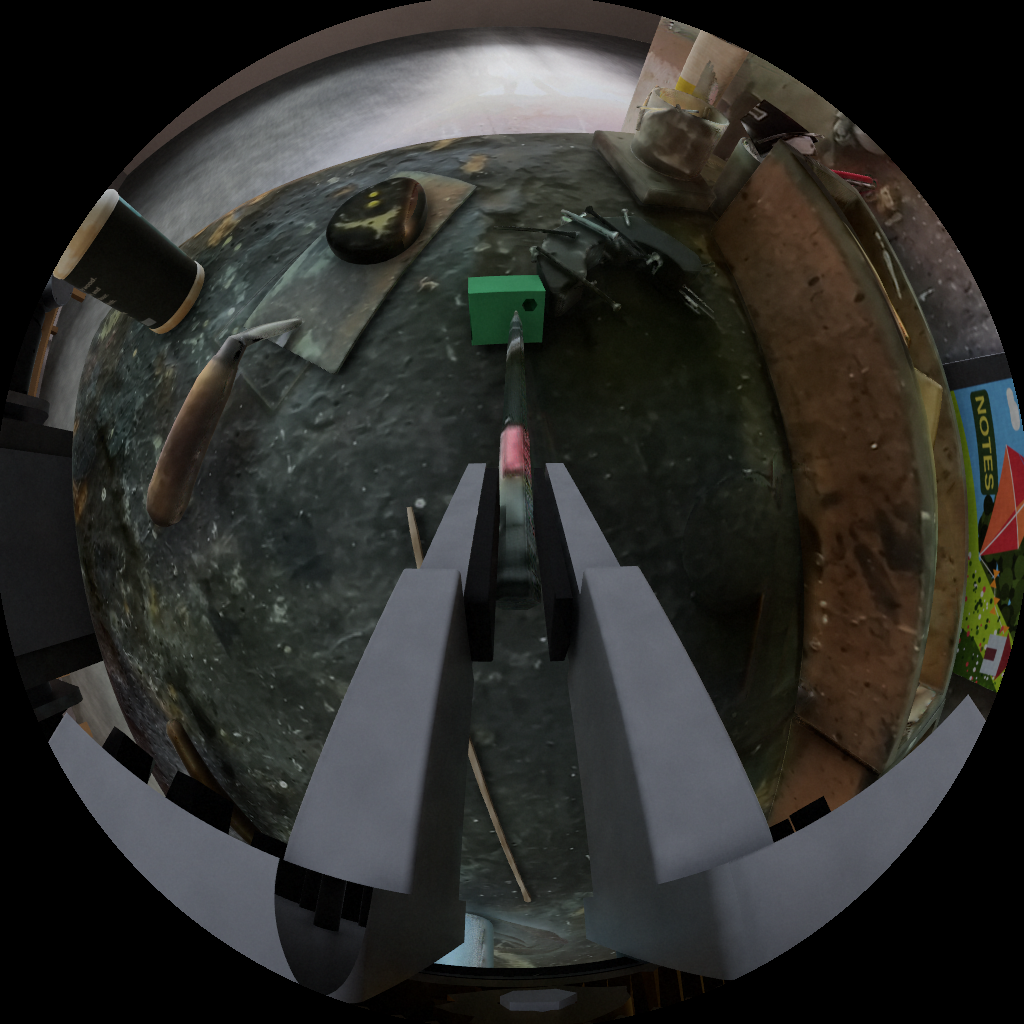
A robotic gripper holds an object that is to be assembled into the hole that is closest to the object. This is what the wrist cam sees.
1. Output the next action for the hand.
Swing the object's rear end 5.7° right, pivoting on its leading end. Move the object 7.1 mm right and 6.2 mm away from the camera. Then guide it straight in.
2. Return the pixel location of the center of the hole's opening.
(529, 305)
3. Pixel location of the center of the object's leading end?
(516, 311)
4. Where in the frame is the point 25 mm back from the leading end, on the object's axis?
(516, 338)
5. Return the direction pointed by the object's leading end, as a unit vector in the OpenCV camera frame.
[0.01, -0.85, 0.53]
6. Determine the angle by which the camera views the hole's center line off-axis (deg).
25.4
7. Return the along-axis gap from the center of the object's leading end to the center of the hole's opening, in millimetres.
16.2
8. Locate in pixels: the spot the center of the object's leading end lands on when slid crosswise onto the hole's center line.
(534, 318)
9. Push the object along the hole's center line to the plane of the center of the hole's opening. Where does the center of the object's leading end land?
(512, 298)
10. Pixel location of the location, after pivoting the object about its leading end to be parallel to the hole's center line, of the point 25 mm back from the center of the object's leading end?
(522, 337)
